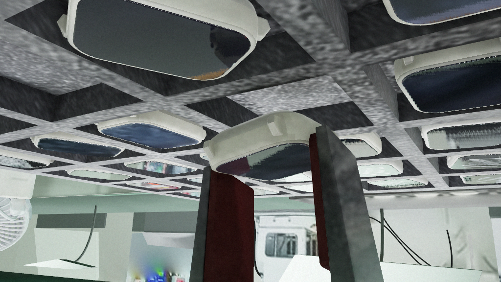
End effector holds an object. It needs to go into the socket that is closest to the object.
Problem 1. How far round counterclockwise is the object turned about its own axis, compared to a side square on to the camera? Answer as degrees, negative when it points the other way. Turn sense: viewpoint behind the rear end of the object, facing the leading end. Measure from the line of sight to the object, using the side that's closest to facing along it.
27
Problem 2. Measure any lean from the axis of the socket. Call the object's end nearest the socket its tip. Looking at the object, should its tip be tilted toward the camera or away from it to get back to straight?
toward
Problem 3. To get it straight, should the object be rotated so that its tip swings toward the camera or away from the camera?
Toward the camera
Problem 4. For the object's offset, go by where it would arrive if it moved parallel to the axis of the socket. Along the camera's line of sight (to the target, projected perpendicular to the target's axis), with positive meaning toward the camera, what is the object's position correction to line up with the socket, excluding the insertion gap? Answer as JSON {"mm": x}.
{"mm": -12}
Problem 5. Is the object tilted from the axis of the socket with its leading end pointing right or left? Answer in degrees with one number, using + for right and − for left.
-11
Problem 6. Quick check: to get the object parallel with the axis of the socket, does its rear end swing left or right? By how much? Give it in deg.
Left, 11°
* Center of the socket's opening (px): (285, 115)
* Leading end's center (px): (274, 133)
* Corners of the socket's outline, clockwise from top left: (181, 104), (329, 74), (377, 125), (259, 140)
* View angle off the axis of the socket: 71°
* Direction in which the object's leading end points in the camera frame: [-0.16, -0.94, 0.31]
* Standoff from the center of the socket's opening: 1.1 cm
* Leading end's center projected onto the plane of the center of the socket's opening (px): (274, 105)
